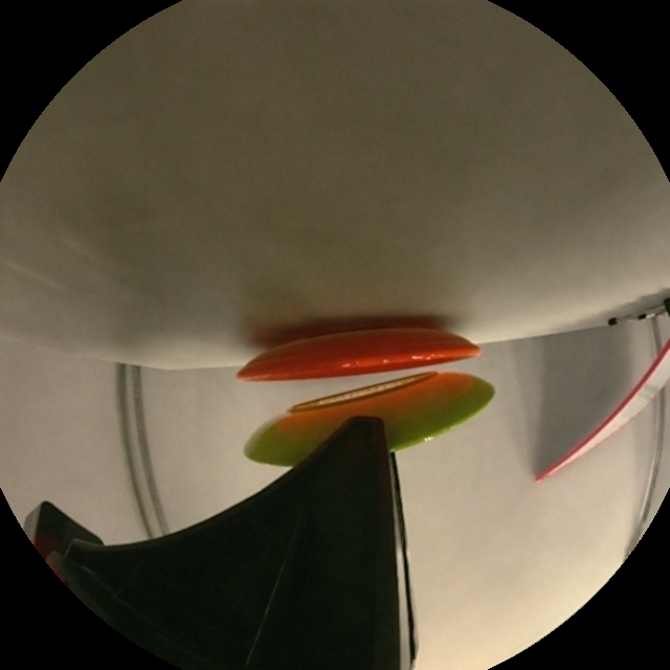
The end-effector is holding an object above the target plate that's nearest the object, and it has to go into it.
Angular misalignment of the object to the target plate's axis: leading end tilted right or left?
left
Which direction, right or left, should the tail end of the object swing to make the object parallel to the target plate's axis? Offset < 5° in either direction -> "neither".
left
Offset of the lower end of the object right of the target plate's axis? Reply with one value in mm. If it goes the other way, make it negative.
0.4
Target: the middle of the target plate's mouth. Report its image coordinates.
(359, 372)
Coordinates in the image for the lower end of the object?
(362, 389)
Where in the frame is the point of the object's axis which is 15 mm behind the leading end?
(367, 413)
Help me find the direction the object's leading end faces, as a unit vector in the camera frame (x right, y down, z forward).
[-0.23, -0.96, 0.19]
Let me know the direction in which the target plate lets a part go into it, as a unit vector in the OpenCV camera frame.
[-0.09, -0.98, 0.19]
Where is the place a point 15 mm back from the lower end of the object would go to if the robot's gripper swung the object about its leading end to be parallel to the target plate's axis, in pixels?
(364, 414)
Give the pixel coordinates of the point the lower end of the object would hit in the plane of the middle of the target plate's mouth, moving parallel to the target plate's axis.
(360, 372)
